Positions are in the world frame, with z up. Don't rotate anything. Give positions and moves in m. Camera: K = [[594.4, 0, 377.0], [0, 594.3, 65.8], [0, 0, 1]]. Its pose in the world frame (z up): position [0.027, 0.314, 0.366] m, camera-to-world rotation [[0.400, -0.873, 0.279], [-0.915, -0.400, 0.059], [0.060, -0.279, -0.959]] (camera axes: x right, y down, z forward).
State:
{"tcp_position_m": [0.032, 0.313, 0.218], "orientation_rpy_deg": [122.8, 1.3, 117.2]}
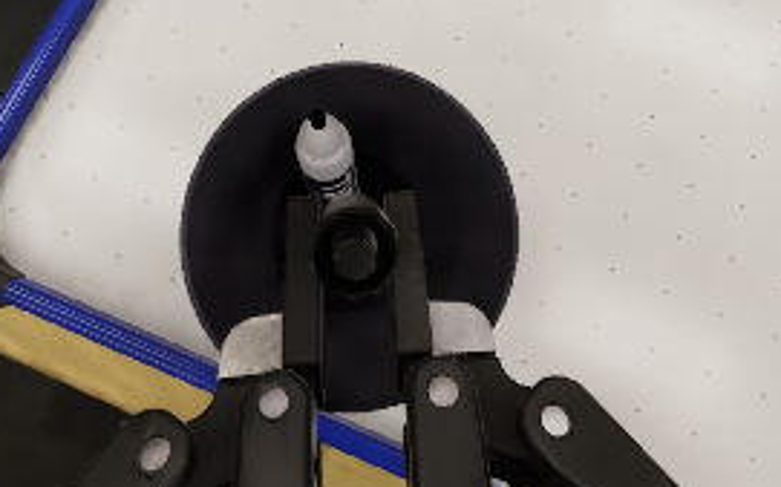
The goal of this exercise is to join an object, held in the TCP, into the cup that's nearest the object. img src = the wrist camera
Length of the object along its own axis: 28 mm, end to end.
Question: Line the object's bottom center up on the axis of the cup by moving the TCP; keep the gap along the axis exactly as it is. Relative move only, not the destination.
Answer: [0.001, 0.000, 0.000]
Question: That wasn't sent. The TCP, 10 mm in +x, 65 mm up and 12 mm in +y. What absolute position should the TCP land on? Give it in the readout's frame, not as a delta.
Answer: [0.042, 0.325, 0.283]
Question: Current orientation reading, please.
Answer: [122.8, 1.3, 117.2]
